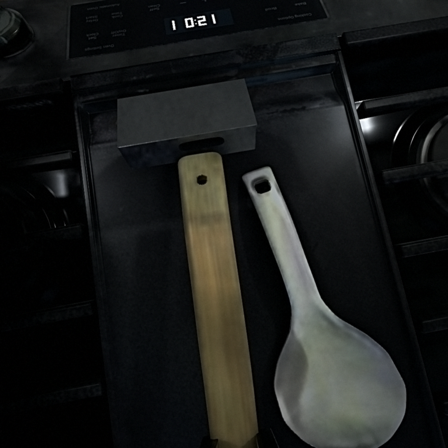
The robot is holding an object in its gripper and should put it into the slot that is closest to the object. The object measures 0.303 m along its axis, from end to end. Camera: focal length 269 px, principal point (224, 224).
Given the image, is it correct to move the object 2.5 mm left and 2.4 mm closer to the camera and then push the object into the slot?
Not yet. That move goes the wrong way. Tilt the object's rear end 4° closer to the camera, pivoting on its leading end. Move the object 2.5 mm right and 2.4 mm closer to the camera. Then guide it straight in.
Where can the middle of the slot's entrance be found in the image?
(201, 143)
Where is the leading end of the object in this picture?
(199, 156)
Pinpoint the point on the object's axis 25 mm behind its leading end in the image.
(204, 193)
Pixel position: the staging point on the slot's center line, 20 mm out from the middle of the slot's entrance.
(205, 171)
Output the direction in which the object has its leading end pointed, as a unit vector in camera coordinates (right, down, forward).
[-0.15, -0.92, 0.35]
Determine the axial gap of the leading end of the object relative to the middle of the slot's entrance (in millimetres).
7.0
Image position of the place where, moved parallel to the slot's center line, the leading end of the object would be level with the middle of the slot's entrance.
(197, 147)
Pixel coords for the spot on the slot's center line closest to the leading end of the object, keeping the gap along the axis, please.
(202, 153)
